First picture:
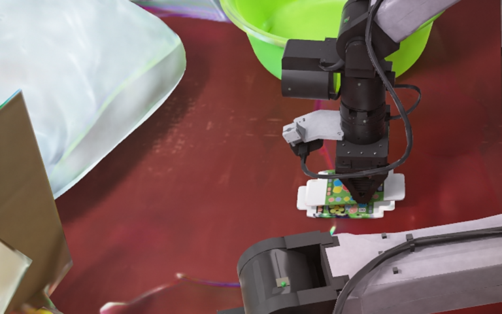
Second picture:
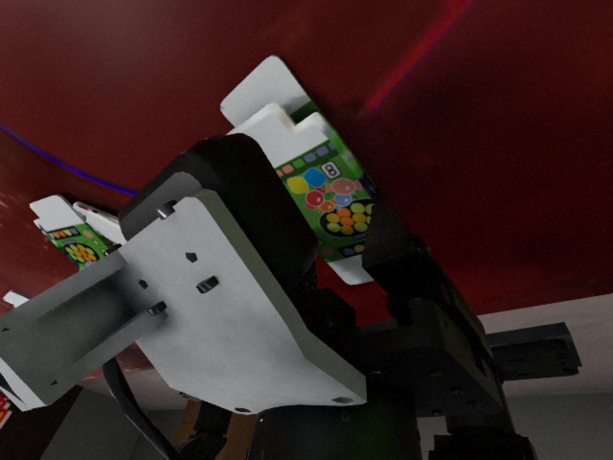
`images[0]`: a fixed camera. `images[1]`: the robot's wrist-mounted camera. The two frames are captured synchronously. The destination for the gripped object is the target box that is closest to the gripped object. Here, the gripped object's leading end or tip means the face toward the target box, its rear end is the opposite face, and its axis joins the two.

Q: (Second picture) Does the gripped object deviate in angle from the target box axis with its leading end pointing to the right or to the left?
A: right
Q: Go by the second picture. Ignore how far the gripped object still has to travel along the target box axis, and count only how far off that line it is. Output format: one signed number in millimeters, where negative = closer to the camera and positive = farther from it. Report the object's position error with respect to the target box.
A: 4.0
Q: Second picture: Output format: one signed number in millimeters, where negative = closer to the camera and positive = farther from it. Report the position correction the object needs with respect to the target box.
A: -4.0
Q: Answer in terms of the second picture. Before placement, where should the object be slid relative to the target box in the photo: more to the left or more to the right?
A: It should be slid more to the left.
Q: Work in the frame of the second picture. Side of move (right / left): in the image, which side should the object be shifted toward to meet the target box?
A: Left
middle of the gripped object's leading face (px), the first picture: x=354, y=186
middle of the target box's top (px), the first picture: x=345, y=201
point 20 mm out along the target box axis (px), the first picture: x=345, y=190
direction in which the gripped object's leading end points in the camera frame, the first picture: [0.20, 0.66, 0.72]
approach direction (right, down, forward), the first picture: [0.10, 0.74, 0.67]
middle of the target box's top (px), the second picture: x=311, y=178
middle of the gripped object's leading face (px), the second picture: x=330, y=208
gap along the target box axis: 20.8 mm
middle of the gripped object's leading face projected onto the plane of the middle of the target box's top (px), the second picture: x=332, y=186
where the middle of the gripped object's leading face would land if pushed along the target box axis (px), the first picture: x=355, y=197
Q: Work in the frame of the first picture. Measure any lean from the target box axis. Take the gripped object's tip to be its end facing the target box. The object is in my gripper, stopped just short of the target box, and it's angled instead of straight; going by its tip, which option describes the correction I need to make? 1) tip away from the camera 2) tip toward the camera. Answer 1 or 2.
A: 2
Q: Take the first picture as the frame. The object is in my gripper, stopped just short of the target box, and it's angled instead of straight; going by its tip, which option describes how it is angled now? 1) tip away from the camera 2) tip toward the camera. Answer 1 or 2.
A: 1
